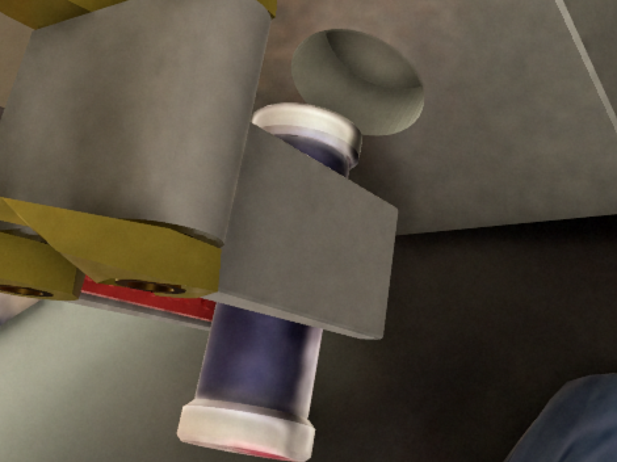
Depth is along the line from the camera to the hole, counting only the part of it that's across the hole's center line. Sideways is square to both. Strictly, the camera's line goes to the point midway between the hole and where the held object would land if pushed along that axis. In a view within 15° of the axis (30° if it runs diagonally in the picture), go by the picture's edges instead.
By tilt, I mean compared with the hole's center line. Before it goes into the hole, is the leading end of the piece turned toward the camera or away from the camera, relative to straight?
toward

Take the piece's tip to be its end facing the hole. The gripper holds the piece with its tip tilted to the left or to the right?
The tip is tilted to the left.

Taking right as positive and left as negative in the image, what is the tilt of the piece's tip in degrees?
-17°

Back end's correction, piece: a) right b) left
b

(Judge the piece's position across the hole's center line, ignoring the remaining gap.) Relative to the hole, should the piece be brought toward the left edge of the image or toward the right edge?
It should be brought toward the right edge.

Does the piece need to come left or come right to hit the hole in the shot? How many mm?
Right, 3.2 mm

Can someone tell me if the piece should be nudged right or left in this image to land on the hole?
It should be nudged right.

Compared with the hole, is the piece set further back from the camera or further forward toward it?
Further back

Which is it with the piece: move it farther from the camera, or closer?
Move it closer to the camera, 13.1 mm.

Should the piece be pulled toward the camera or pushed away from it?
pulled
